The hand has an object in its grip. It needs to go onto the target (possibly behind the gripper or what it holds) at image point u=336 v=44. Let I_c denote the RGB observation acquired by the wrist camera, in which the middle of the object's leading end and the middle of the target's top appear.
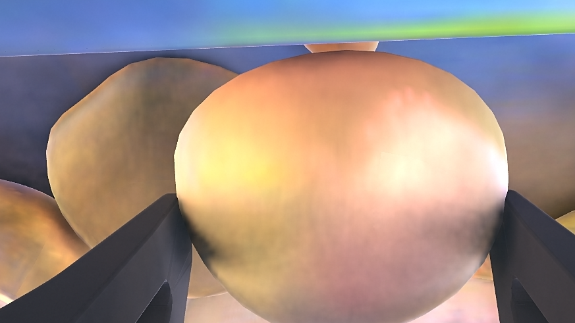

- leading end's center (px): (343, 173)
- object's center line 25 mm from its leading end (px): (346, 308)
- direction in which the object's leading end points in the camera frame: [-0.03, -0.69, 0.72]
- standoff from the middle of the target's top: 36 mm
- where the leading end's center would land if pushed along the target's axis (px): (338, 39)
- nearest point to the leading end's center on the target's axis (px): (342, 178)
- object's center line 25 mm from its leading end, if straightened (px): (349, 307)

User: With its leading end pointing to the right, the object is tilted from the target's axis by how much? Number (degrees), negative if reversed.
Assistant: 1

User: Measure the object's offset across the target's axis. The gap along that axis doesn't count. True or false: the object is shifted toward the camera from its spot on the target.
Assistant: True

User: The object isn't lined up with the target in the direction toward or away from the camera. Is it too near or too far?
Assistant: Too near
